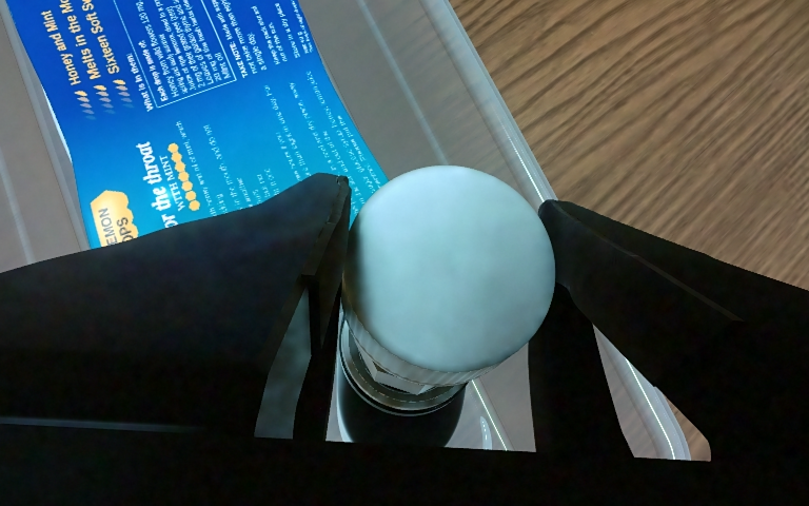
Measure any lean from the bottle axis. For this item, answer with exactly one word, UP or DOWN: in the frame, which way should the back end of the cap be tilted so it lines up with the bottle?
UP

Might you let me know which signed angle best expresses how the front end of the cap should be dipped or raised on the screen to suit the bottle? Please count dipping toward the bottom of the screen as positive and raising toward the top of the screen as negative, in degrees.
+3°

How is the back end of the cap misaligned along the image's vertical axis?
Tilted down

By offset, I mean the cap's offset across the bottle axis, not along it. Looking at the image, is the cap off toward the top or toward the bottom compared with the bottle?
It's off toward the bottom of the image.
